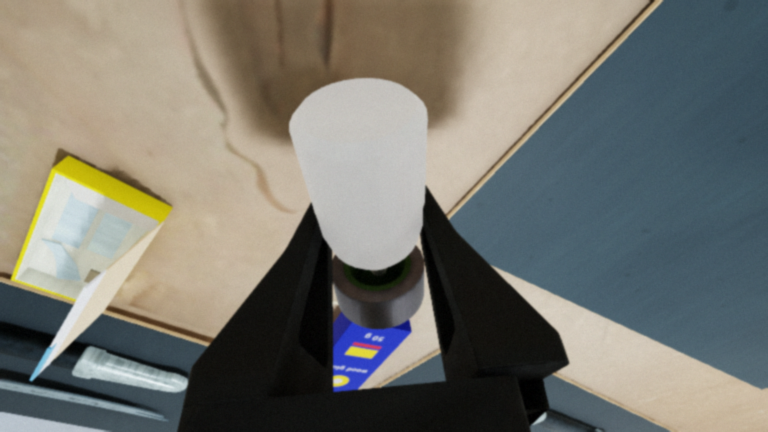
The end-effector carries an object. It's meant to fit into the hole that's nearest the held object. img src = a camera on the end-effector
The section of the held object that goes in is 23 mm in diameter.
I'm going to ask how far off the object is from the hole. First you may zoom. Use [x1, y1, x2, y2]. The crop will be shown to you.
[240, 80, 510, 350]
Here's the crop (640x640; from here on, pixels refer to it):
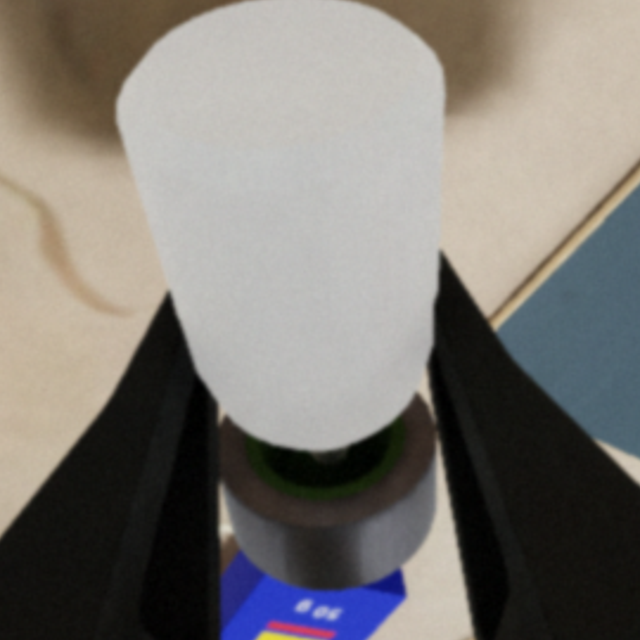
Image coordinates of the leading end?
(329, 448)
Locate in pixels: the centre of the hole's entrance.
(324, 434)
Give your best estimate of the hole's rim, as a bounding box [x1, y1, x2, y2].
[258, 387, 391, 487]
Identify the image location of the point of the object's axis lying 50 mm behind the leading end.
(303, 260)
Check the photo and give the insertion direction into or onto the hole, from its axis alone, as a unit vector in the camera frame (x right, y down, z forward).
[0.07, 0.76, 0.65]
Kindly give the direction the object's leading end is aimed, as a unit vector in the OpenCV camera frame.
[0.06, 0.67, 0.74]
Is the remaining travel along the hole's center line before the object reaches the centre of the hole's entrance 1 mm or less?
yes
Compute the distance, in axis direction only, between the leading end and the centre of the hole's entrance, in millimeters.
0.5 mm
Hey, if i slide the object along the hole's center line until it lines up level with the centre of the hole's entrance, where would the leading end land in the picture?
(329, 450)
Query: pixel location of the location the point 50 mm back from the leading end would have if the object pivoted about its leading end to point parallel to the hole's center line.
(303, 233)
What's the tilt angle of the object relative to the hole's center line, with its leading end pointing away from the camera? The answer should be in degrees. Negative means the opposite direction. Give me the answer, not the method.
7
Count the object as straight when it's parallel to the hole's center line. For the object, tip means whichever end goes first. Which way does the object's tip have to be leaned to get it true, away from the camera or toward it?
Toward
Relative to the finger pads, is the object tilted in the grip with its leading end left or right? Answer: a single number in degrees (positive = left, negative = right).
1
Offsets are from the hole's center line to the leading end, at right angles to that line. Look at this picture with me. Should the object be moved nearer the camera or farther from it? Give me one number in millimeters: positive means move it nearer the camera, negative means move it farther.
-4.1 mm
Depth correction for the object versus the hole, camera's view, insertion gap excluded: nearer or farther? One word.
farther
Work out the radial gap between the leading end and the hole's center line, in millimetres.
4.2 mm
